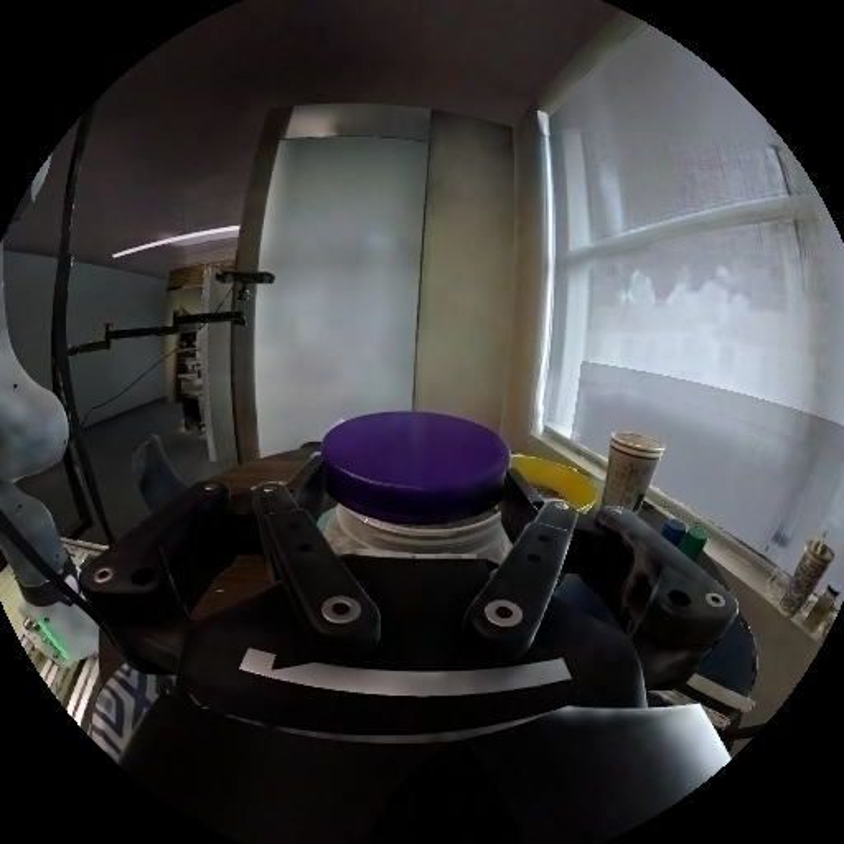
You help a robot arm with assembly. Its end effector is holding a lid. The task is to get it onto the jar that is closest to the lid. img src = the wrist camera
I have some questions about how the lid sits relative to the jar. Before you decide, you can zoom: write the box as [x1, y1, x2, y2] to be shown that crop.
[170, 290, 570, 690]
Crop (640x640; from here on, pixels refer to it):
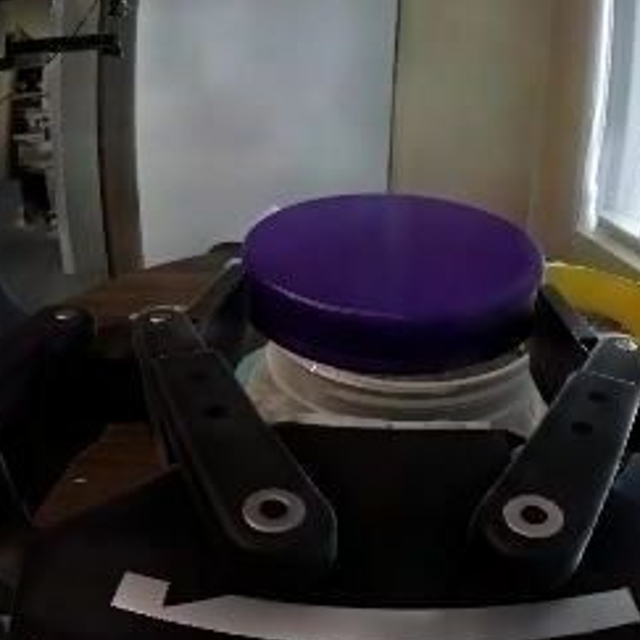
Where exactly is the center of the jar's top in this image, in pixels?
[408, 307]
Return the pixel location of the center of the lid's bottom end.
[391, 281]
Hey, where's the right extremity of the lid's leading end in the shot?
[540, 289]
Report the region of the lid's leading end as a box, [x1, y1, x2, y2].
[237, 226, 543, 376]
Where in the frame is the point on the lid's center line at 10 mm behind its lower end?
[393, 252]
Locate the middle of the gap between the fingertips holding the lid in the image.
[391, 298]
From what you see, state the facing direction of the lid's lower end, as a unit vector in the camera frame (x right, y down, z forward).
[-0.06, 0.94, 0.33]
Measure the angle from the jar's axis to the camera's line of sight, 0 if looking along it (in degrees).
65
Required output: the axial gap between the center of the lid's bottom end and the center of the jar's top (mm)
8
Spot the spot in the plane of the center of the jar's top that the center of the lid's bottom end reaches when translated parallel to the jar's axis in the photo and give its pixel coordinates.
[390, 304]
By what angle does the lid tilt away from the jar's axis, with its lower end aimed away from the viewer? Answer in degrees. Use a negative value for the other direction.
6
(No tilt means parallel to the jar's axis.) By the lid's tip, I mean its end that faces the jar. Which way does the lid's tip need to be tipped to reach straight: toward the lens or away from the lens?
Toward the lens, by 6°.
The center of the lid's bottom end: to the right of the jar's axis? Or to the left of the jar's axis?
left
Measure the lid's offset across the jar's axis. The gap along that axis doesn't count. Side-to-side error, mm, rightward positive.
-6 mm
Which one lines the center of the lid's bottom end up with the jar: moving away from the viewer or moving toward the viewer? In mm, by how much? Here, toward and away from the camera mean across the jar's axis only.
1 mm toward
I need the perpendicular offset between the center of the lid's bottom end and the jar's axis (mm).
6
